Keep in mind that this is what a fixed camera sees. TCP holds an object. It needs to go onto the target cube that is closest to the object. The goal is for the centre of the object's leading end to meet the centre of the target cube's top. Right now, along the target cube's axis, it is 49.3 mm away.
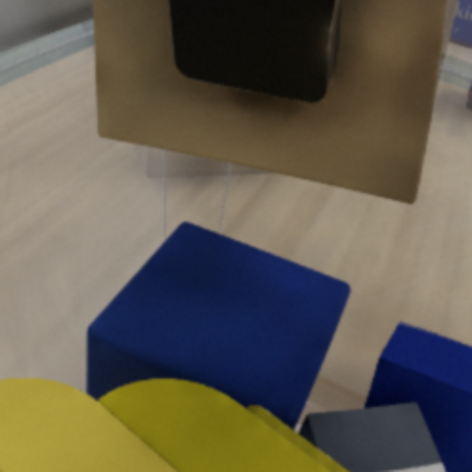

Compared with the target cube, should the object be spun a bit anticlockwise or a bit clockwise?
anticlockwise
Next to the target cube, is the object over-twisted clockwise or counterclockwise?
clockwise
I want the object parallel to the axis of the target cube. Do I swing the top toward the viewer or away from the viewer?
Toward
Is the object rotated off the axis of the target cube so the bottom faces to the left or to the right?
Right
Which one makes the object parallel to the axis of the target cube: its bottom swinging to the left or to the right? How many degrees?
Left, 8 degrees
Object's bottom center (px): (284, 118)
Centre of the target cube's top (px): (231, 303)
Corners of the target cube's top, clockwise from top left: (183, 216), (354, 281), (296, 422), (83, 326)
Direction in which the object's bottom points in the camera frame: [0.05, 0.87, 0.50]
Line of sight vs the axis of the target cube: 47 degrees
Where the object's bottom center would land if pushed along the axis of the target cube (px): (241, 306)
